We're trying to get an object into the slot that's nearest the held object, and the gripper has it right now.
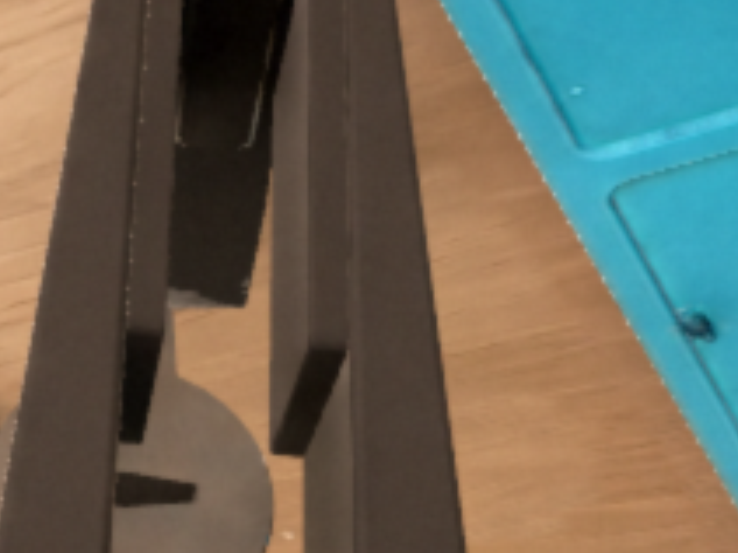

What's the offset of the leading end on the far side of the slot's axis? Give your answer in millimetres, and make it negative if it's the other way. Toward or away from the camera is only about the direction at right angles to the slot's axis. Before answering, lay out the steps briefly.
Leading end at (180, 308), slot at (128, 489)
Gap along the axis ≈ 26.7 mm
Pushed straight in, it lands at (157, 424)
Its miss has a component of 69.5 px further from the camera
Scale that way ≈ 6.87 px/mm
Offset = 69.5 / 6.87 = 10.1 mm
Answer: 10.1
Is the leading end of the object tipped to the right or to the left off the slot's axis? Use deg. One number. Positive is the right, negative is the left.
0
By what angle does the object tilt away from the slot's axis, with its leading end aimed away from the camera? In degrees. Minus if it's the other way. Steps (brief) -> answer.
If it were straight, the object would be seen about 35° from end-on
It's seen about 32° from end-on
Its back end leans 35 - 32 = 3° nearer to the camera, so its leading end points further from the camera
Answer: 3
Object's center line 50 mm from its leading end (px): (232, 29)
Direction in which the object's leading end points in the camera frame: [-0.06, 0.63, 0.78]
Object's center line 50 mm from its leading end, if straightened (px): (239, 12)
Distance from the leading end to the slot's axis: 10.4 mm
